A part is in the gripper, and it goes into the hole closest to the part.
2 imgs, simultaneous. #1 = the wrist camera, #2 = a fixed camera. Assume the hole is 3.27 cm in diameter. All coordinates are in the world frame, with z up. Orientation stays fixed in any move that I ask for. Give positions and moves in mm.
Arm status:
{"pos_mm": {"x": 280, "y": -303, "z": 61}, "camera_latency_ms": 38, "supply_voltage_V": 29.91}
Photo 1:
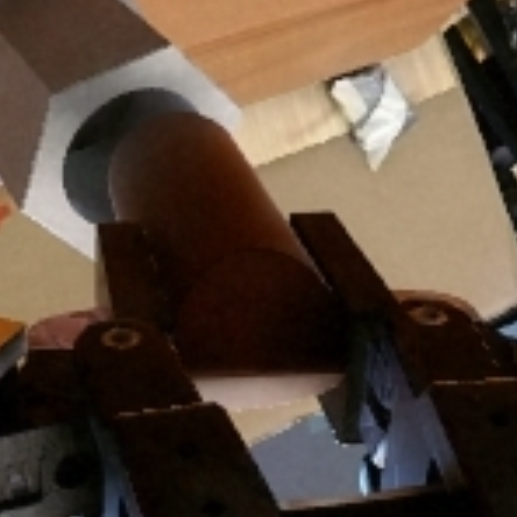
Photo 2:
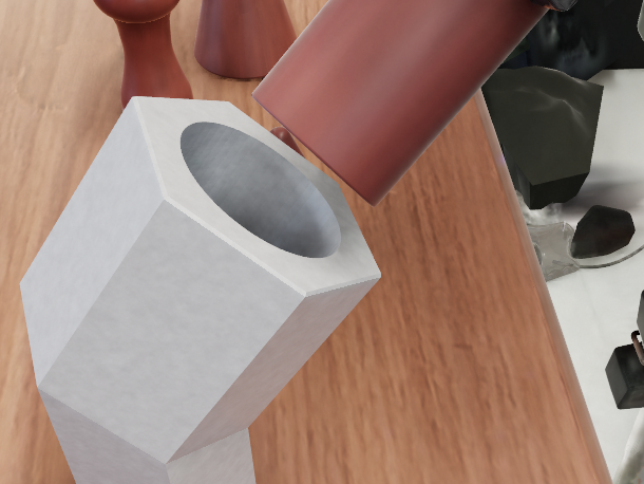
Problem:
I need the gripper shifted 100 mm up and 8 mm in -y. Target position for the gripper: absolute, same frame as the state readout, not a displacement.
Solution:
{"x": 280, "y": -311, "z": 161}
